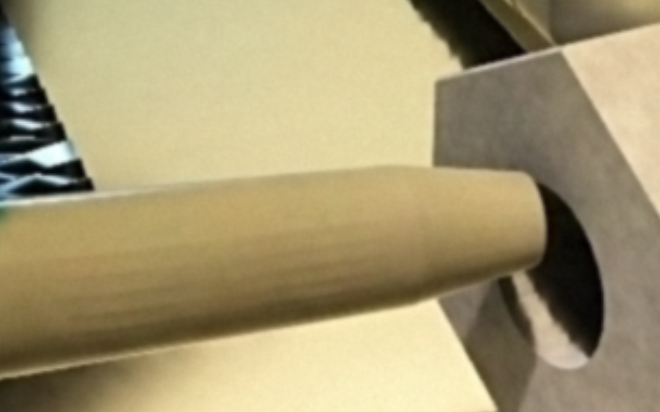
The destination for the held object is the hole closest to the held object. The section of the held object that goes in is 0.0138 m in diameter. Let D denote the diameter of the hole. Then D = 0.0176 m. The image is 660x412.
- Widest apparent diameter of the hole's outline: 194 px
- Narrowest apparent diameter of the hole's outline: 100 px
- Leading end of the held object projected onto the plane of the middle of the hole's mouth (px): [551, 212]
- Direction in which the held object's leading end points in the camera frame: [0.90, -0.15, 0.41]
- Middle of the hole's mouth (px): [546, 275]
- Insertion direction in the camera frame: [0.78, -0.27, 0.56]
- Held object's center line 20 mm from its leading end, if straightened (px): [332, 275]
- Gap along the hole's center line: 2.3 mm

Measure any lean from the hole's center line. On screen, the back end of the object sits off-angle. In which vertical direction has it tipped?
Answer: Up

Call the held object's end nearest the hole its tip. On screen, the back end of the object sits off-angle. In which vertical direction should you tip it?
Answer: Down

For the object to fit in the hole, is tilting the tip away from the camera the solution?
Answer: Yes

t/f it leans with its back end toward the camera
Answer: false
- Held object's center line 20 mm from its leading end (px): [310, 247]

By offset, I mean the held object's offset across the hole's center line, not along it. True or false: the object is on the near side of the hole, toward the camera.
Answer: True
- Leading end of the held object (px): [530, 218]
